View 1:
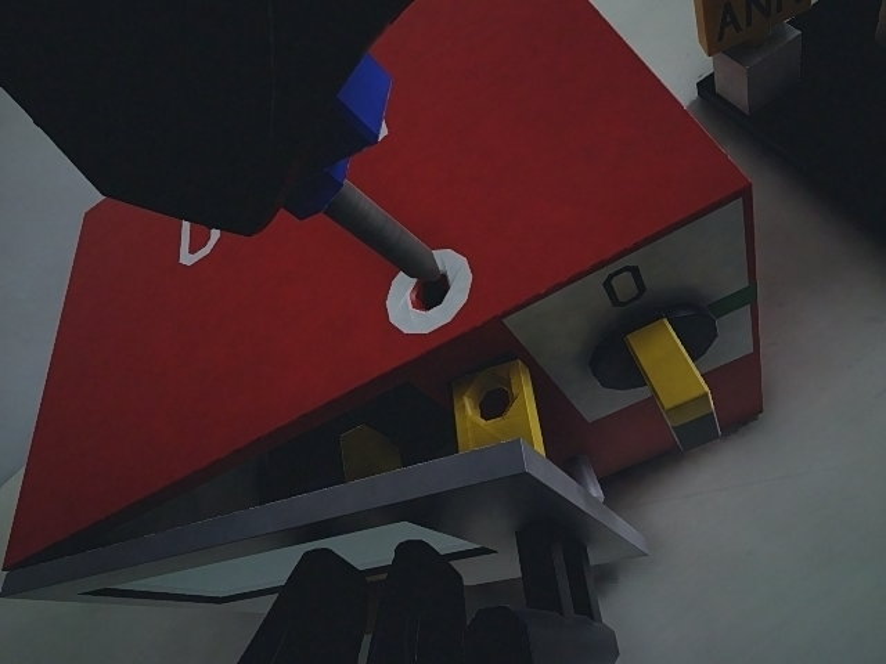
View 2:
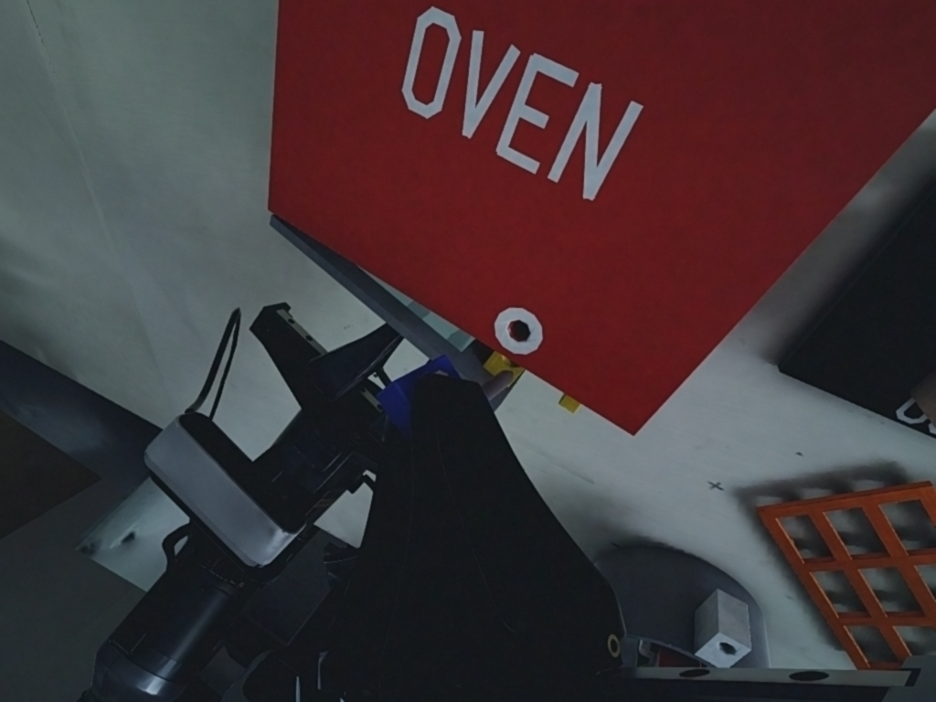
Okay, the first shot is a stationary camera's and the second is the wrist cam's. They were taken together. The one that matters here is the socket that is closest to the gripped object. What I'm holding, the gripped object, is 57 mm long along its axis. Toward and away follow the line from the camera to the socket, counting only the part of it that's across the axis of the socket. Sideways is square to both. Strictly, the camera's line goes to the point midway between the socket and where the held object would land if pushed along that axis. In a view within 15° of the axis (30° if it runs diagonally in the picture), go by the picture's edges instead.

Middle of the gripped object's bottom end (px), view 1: (437, 276)
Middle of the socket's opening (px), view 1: (427, 290)
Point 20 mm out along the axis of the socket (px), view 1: (373, 235)
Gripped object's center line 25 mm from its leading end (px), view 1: (332, 194)
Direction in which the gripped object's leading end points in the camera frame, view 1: [0.60, 0.41, 0.68]
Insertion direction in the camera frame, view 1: [0.47, 0.44, 0.77]
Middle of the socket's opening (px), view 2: (518, 331)
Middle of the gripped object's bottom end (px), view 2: (511, 373)
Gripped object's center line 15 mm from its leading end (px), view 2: (492, 387)
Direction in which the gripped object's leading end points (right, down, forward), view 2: [0.54, -0.30, 0.79]
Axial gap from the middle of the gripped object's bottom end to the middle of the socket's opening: 12.9 mm
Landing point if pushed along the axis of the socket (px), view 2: (522, 358)
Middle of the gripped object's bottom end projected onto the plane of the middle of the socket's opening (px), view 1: (468, 310)
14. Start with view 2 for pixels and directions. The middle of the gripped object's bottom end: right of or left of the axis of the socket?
Right
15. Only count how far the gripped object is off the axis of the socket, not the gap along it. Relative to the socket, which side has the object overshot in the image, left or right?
Right
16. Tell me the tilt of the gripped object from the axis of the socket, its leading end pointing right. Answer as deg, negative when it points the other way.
+9
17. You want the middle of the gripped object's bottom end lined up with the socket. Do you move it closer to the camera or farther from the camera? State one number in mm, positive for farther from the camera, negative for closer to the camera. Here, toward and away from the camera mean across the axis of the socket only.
-8.6
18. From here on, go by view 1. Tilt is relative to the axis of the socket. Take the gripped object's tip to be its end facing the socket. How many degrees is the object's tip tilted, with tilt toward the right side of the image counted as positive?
7°
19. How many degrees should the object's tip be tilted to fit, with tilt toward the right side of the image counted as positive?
-7°
